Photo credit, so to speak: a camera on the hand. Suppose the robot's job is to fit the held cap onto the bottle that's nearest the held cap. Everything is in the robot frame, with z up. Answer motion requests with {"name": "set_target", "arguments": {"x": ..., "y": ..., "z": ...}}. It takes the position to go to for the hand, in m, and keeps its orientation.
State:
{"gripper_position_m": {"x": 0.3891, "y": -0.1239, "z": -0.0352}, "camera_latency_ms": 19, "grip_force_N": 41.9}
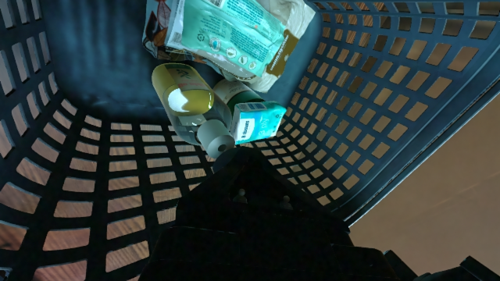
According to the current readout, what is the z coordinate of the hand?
-0.0352 m
